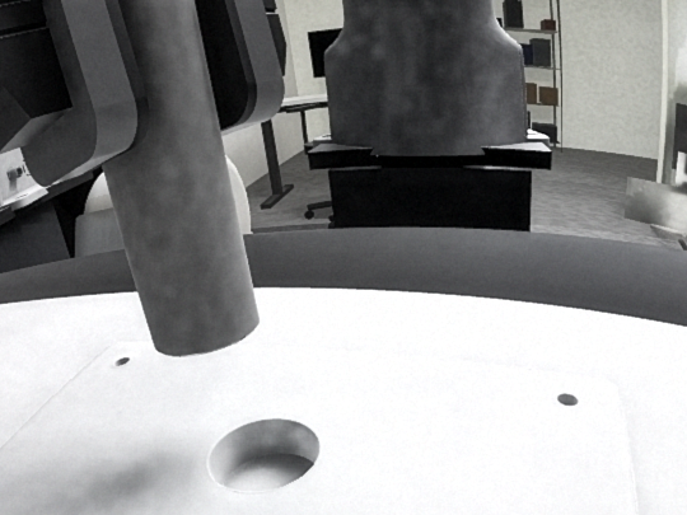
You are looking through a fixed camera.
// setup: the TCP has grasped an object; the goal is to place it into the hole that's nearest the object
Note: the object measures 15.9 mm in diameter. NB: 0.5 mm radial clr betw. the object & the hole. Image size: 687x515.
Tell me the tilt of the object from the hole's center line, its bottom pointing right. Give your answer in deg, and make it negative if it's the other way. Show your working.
Bottom at x=207, y=333
30 mm back along its center line: x=157, y=133
If it were straight, that would be at x=158, y=133
The difference has a component of 1.5 px left
At about 7.88 px/mm, that's 1.5 / 7.88 = 0.2 mm
Its top leans asin(0.2 / 30) = 0° that way
Final answer: 0
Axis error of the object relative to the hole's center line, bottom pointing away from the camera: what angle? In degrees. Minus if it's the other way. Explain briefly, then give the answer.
If it were straight, the object would be seen about 66° from end-on
It's seen about 70° from end-on
Its top leans 70 - 66 = 4° away from the camera, so its bottom points towards the camera
Final answer: -4
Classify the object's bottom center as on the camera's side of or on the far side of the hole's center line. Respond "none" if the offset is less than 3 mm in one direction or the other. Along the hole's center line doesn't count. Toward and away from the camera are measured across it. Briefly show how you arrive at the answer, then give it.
Bottom at x=207, y=333, hole at x=262, y=452
Gap along the axis ≈ 17.5 mm
Pushed straight in, it lands at x=232, y=428
Its miss has a component of 31.0 px away from the camera
Scale that way ≈ 3.73 px/mm
Offset = 31.0 / 3.73 = 8.3 mm
Final answer: Far side
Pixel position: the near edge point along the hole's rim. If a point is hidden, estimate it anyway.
x=273, y=488
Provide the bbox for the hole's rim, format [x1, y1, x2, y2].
[208, 418, 318, 491]
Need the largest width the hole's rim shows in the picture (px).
112 px
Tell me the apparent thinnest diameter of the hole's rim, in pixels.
69 px
